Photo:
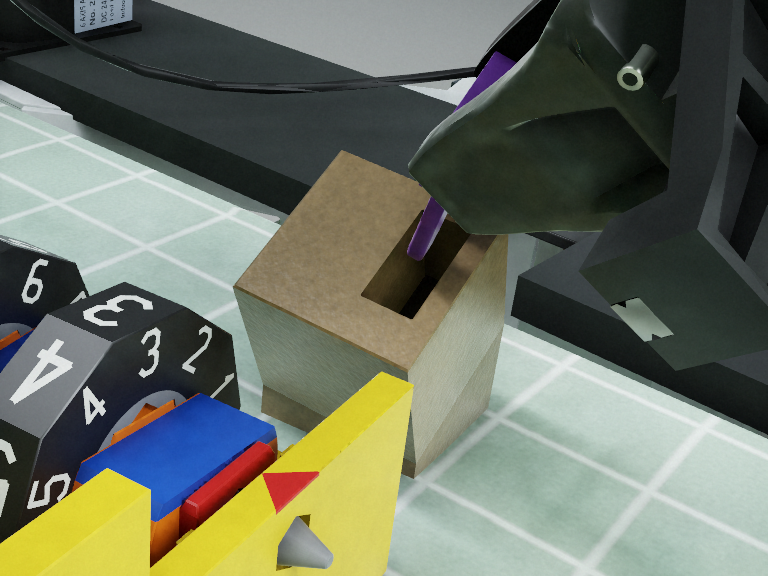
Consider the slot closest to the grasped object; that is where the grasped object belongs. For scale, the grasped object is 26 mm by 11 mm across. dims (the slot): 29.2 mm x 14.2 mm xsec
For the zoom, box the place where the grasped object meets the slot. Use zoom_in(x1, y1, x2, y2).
zoom_in(280, 120, 580, 420)
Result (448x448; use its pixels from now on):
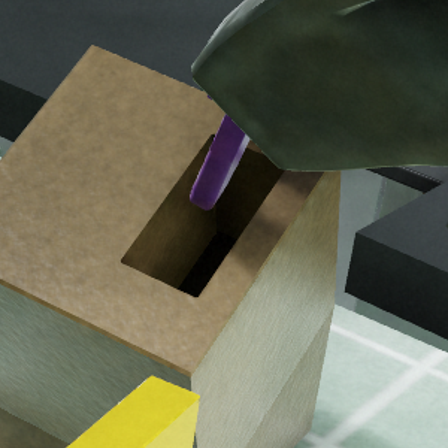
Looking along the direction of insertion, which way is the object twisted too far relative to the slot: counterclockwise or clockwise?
counterclockwise
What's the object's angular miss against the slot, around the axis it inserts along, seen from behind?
3 degrees counterclockwise
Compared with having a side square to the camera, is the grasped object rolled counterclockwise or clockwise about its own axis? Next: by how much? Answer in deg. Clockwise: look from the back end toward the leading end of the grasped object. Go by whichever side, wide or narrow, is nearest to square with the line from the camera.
clockwise, 6°
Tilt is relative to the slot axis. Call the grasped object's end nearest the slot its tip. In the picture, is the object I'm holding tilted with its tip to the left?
Yes
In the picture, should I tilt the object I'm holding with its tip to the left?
No
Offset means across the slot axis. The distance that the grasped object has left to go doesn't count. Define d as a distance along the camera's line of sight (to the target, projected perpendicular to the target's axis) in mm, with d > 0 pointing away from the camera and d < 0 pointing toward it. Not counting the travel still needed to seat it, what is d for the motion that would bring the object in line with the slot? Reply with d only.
-8.2
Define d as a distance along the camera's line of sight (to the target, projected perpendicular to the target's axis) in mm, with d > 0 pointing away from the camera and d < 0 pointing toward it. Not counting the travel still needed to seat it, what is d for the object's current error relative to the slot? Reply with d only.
8.2
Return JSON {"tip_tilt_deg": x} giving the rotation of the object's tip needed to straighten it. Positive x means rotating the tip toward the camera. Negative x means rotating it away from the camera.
{"tip_tilt_deg": 4}
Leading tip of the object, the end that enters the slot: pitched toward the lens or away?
Away
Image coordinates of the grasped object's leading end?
(229, 158)
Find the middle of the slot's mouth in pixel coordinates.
(205, 212)
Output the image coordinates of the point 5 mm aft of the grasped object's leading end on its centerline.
(238, 140)
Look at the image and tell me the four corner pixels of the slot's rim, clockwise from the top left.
(212, 132), (288, 165), (197, 298), (119, 261)
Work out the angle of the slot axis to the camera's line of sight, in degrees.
36°
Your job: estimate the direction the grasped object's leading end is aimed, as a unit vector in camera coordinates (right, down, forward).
[-0.22, 0.49, 0.84]
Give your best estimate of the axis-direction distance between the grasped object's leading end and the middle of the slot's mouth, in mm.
3.3 mm
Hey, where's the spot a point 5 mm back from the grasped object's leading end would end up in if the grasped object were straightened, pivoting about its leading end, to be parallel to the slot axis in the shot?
(229, 138)
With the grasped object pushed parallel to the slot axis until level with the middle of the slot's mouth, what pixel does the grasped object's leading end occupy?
(230, 170)
